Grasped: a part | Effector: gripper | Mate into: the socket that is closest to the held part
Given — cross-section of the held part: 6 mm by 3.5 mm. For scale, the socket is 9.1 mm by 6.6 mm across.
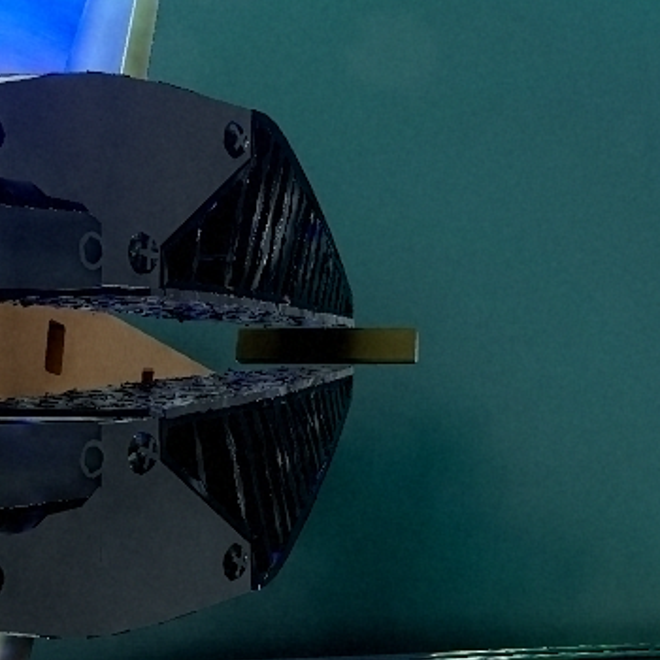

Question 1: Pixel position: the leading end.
(238, 346)
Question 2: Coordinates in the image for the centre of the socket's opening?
(55, 347)
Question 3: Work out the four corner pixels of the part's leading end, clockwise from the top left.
(236, 327), (242, 331), (240, 364), (234, 361)
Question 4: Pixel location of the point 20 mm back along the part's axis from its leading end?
(358, 346)
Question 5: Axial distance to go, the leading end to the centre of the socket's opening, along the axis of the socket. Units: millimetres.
31.1 mm
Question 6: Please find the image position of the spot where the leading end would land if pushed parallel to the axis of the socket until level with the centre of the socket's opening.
(46, 345)
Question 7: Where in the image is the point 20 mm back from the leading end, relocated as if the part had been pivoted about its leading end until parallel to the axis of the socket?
(358, 346)
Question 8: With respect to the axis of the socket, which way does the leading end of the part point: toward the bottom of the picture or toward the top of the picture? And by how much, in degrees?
0°
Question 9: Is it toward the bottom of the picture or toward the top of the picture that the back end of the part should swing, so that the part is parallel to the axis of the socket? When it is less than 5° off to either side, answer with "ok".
ok
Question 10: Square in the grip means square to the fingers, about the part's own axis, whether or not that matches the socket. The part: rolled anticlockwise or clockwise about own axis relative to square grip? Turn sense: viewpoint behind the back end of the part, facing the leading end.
Clockwise
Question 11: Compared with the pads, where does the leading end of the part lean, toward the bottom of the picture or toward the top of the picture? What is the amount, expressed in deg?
0°
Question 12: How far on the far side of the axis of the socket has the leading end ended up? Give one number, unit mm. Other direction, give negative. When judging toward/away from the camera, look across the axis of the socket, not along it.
-3.3
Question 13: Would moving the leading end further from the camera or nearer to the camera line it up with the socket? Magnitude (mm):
3.3 mm further
